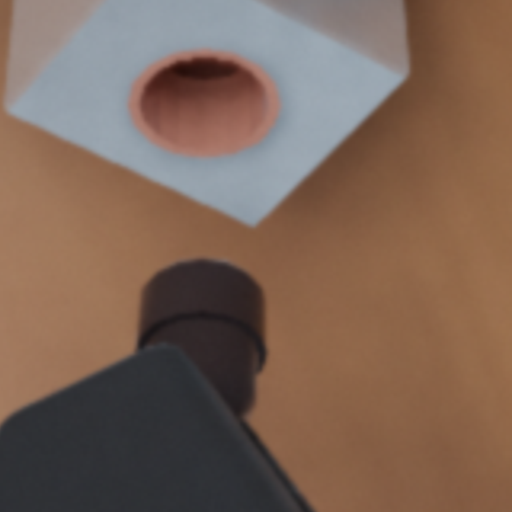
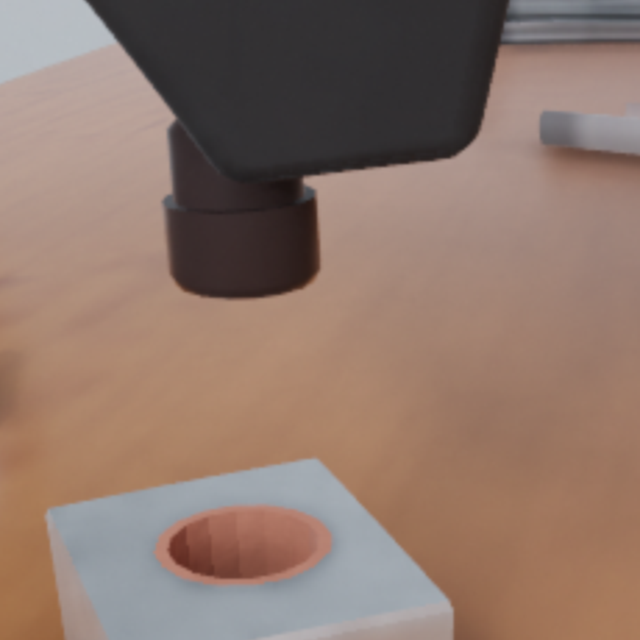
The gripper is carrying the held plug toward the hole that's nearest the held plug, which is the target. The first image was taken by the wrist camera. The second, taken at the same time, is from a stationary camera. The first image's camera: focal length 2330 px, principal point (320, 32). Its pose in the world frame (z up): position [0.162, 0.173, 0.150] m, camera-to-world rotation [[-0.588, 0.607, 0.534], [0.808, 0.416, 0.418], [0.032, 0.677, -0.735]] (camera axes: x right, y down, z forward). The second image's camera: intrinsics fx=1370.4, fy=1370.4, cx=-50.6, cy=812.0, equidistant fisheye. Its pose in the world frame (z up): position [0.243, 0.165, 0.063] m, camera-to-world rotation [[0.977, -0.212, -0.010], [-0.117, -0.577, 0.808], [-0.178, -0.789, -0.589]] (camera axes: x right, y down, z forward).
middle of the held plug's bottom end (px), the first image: (202, 292)
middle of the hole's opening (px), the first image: (204, 104)
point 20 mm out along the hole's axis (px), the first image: (202, 306)
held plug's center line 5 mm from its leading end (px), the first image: (201, 347)
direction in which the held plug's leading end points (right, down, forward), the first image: [-0.02, -0.69, 0.73]
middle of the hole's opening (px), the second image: (243, 542)
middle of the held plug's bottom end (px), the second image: (247, 285)
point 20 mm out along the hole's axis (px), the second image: (213, 239)
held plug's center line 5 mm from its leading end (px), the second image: (239, 205)
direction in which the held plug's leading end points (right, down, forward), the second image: [0.16, 0.79, 0.59]
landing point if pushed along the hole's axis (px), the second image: (268, 528)
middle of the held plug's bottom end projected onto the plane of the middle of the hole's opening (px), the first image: (203, 128)
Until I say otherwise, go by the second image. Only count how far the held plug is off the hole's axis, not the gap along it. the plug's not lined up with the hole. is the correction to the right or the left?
to the left
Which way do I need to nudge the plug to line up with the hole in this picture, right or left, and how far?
Left, 1.7 mm
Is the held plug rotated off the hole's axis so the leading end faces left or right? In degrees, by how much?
1° left
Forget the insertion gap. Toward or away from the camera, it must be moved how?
Toward the camera
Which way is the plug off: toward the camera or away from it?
Away from the camera, 1.9 mm.
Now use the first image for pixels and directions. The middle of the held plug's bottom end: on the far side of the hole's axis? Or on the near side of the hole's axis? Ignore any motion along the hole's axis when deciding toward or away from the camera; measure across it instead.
far side
